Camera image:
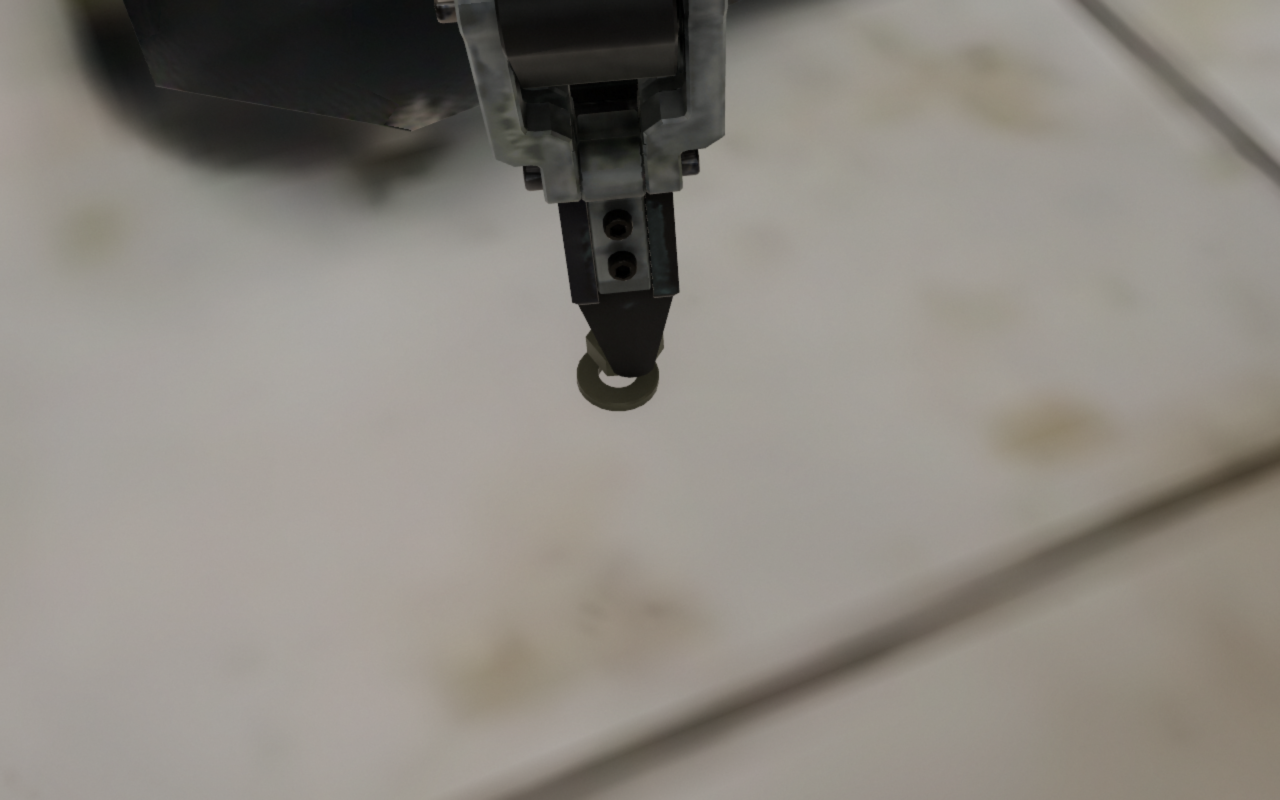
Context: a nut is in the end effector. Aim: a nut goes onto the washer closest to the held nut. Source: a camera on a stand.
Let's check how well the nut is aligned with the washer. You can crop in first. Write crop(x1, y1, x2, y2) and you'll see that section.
crop(540, 300, 710, 470)
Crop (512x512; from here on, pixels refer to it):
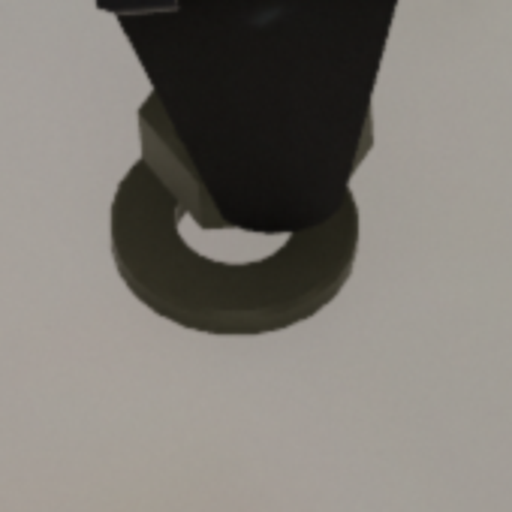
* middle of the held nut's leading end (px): (258,159)
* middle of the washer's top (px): (234,217)
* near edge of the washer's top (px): (230,315)
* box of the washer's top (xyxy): [110, 122, 359, 315]
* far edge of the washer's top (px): (239,122)
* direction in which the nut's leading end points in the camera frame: [0.05, 0.65, 0.76]
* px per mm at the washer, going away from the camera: 11.0
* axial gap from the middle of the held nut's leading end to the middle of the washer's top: 3.0 mm
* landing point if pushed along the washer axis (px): (257,187)
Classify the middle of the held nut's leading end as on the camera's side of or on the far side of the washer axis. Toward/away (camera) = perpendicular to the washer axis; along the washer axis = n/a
far side
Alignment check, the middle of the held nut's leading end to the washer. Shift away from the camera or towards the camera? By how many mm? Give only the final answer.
towards, 2.8 mm
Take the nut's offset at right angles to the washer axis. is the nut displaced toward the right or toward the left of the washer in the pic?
toward the right
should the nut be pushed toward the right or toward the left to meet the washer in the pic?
toward the left
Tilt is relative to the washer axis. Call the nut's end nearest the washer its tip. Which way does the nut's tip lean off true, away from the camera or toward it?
Toward
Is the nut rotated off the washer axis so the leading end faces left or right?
right
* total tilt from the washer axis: 5°
